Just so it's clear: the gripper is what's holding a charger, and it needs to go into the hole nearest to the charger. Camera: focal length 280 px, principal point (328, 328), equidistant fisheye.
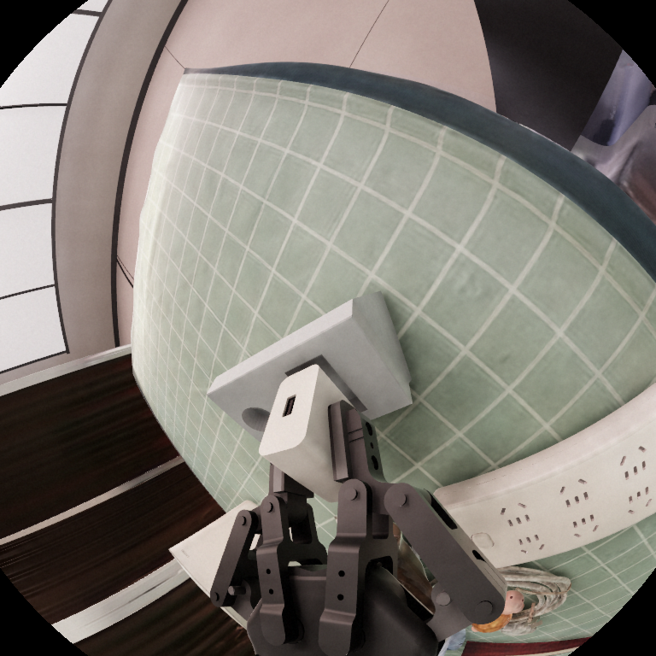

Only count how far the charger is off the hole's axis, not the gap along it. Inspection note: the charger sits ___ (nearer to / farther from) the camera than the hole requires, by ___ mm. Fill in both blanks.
Nearer to, 3 mm

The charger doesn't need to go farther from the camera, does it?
Yes, it does.
